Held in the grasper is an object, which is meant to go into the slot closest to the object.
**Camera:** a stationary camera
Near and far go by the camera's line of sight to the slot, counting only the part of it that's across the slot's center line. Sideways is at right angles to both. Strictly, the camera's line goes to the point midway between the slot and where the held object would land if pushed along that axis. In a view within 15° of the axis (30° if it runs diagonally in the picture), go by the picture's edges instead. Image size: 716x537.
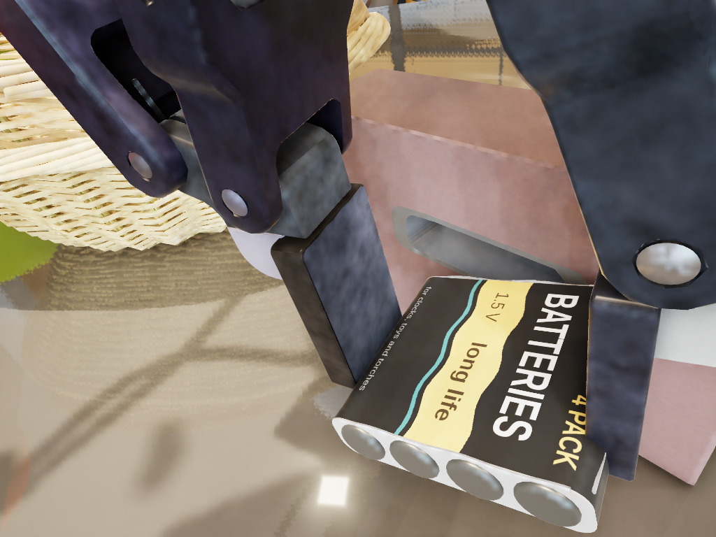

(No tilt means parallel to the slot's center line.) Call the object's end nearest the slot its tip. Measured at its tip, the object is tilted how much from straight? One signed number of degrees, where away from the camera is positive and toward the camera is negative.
+7°
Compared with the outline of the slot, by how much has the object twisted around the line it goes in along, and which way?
Anticlockwise, 13°.
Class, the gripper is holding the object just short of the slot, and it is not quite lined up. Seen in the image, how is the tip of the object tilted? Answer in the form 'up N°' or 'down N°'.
up 14°
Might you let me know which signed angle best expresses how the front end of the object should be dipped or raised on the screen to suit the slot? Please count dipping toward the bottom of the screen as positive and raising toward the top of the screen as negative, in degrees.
+14°
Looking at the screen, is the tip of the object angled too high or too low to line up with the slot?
Too high
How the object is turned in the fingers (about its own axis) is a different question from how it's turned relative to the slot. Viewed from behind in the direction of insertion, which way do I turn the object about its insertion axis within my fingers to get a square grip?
Clockwise
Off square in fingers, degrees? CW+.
-7°
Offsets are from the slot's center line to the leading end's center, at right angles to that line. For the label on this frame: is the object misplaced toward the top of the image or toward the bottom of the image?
Bottom
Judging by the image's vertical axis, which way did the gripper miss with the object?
Down
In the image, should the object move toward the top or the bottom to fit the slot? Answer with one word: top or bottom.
top
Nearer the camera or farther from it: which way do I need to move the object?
Farther from it.
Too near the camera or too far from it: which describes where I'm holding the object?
Too near the camera.
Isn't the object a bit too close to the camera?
Yes
